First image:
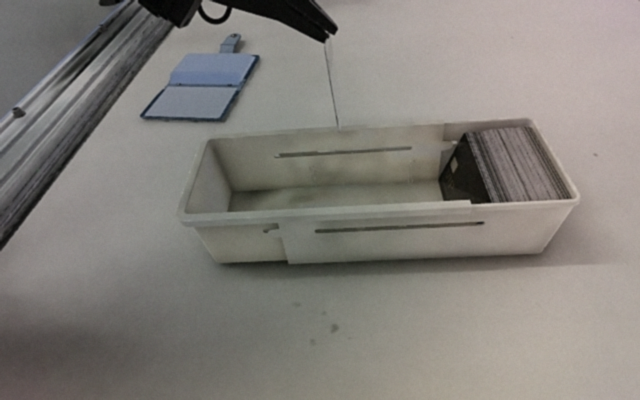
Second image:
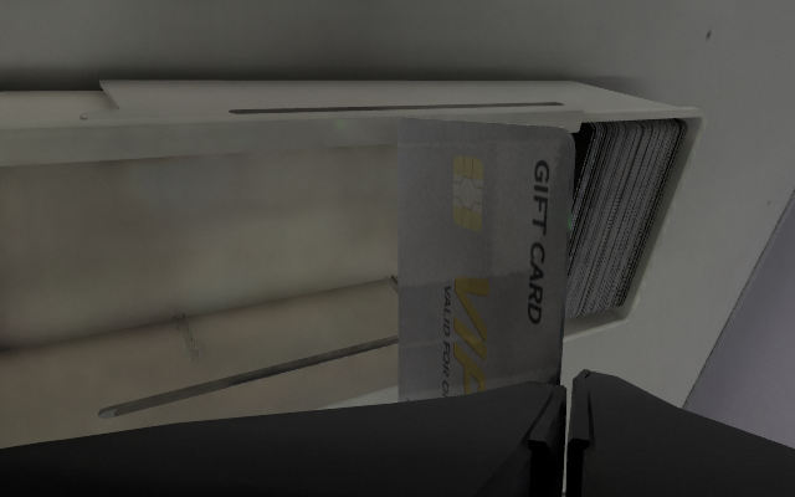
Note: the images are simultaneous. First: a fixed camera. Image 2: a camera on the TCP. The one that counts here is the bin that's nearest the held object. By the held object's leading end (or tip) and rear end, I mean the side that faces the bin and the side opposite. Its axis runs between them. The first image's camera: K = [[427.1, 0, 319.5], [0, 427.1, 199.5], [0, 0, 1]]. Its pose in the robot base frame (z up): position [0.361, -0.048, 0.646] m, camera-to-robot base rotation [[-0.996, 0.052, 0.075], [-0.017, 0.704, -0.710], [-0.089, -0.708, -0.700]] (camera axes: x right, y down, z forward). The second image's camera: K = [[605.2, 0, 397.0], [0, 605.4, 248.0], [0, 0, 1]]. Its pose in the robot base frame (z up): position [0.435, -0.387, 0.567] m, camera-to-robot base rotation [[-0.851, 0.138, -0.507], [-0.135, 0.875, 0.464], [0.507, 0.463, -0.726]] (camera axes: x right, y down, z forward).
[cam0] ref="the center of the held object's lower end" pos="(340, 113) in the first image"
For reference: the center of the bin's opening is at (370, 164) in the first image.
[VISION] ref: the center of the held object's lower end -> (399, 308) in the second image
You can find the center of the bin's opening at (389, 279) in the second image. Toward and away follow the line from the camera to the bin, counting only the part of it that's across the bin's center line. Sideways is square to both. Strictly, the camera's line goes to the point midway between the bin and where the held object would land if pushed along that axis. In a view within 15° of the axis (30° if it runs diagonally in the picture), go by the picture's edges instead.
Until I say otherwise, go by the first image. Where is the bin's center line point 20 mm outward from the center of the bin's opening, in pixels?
(370, 143)
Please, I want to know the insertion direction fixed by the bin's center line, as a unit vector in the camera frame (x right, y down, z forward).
[0.09, 0.71, 0.70]
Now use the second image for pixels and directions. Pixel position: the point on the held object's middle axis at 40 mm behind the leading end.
(501, 379)
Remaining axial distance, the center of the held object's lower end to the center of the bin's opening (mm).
35.1 mm
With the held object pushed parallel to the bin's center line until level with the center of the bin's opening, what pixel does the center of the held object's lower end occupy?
(333, 239)
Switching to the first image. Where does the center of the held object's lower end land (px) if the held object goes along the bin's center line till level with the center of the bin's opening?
(342, 152)
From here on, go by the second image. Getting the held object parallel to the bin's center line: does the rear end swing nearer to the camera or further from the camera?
Further
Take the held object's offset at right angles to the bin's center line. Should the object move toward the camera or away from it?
away
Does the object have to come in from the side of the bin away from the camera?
No
